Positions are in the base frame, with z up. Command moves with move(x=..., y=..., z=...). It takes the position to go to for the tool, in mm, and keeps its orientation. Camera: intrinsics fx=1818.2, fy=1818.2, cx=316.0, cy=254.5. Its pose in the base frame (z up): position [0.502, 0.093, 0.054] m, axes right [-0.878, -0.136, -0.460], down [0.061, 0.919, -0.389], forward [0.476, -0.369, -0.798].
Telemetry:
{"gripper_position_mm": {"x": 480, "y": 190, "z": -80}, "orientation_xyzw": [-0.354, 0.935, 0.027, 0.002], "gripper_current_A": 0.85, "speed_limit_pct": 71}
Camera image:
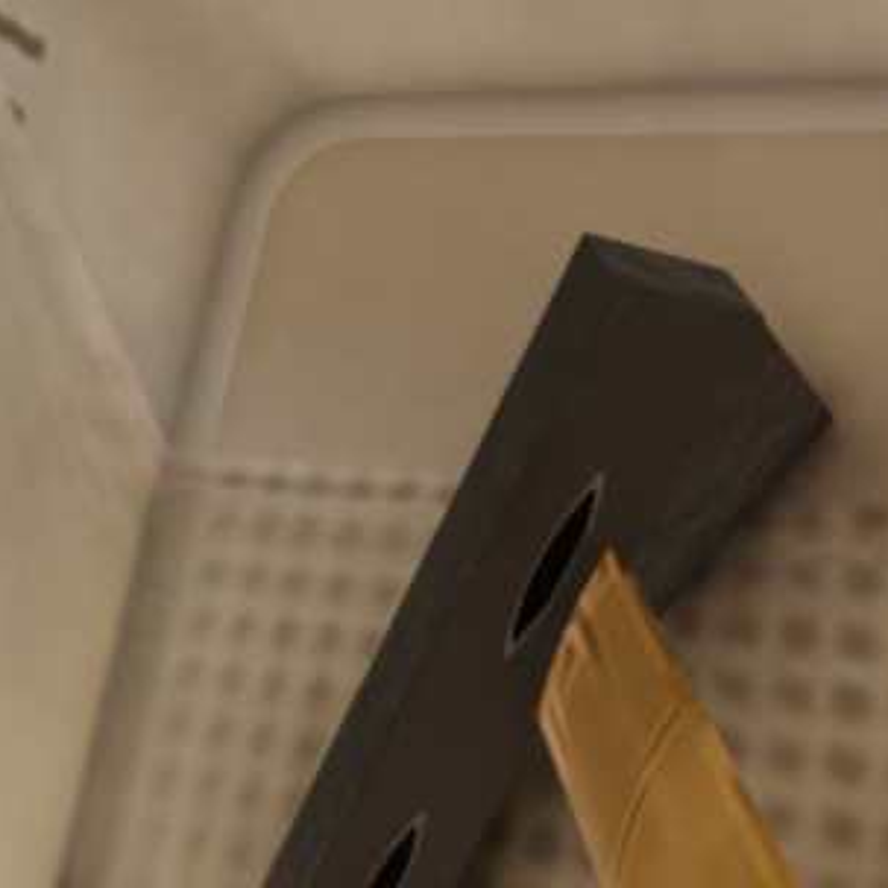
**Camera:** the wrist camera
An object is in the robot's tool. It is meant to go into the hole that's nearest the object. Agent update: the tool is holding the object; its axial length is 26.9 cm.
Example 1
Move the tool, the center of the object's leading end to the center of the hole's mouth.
move(x=491, y=176, z=-94)
